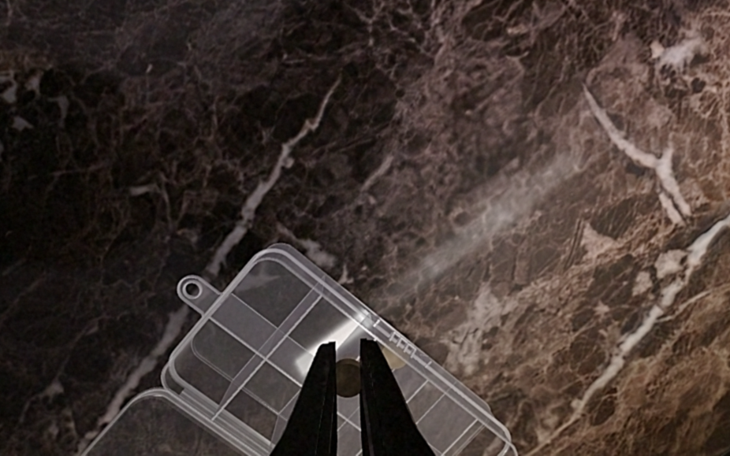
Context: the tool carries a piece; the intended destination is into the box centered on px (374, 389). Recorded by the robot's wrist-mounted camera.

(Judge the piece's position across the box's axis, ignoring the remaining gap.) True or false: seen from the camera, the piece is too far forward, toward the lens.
True
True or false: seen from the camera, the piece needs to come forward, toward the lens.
False
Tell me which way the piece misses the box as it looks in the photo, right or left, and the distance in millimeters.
Left, 9 millimeters
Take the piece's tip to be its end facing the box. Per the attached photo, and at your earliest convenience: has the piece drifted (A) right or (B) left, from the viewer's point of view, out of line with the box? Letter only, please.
B
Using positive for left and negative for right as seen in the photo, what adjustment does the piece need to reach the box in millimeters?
-9 mm
